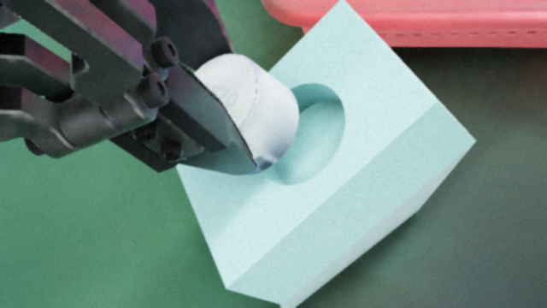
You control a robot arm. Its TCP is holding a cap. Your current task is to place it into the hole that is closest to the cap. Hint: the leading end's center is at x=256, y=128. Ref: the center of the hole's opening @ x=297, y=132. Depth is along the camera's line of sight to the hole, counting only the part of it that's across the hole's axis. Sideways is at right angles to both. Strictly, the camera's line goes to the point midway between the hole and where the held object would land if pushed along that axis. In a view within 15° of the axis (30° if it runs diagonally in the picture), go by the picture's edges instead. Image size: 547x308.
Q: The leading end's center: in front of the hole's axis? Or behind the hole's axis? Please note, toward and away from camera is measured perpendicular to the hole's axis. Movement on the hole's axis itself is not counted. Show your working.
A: Leading end at x=256, y=128, hole at x=297, y=132
Gap along the axis ≈ 6.9 mm
Pushed straight in, it lands at x=269, y=136
Its miss has a component of 21.5 px away from the viewer
Scale that way ≈ 2.23 px/mm
Offset = 21.5 / 2.23 = 9.6 mm
Answer: behind
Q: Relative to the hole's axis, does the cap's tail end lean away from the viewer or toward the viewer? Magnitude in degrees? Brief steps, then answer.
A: Leading end at x=256, y=128
10 mm back along its center line: x=237, y=115
If it were straight, that would be at x=236, y=116
The difference has a component of 0.8 px toward the viewer
At about 2.15 px/mm, that's 0.8 / 2.15 = 0.4 mm
Its tail end leans asin(0.4 / 10) = 2° that way, so its leading end points away from the viewer
Answer: 2° toward
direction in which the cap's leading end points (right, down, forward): [0.56, 0.36, 0.75]
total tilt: 3°
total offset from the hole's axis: 11.2 mm
